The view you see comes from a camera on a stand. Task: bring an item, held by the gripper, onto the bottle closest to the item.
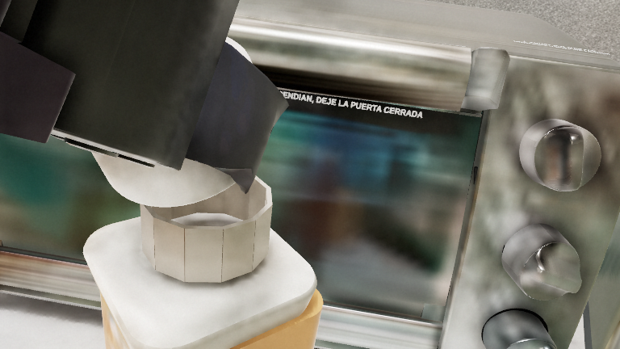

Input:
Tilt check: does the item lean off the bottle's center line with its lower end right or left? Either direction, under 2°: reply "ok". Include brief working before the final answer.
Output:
Lower end at (188, 144)
10 mm back along its center line: (175, 115)
If it were straight, that would be at (188, 107)
The difference has a component of 11.9 px left
At about 4.19 px/mm, that's 11.9 / 4.19 = 2.8 mm
Its upper end leans asin(2.8 / 10) = 16° that way, so its lower end points right
Answer: right
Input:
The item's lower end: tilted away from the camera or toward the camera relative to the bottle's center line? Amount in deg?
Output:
20° away
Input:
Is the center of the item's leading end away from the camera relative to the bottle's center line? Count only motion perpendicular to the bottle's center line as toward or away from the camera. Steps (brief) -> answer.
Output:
Lower end at (188, 144), bottle at (208, 193)
Gap along the axis ≈ 17.1 mm
Pushed straight on, it lands at (188, 200)
Its miss has a component of 7.0 px toward the camera
Scale that way ≈ 1.81 px/mm
Offset = 7.0 / 1.81 = 3.9 mm
Answer: no
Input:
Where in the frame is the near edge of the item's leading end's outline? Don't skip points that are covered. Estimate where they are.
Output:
(195, 206)
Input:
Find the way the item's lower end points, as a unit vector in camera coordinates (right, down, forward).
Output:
[0.11, 0.65, 0.75]
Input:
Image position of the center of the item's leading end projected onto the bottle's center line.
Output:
(209, 138)
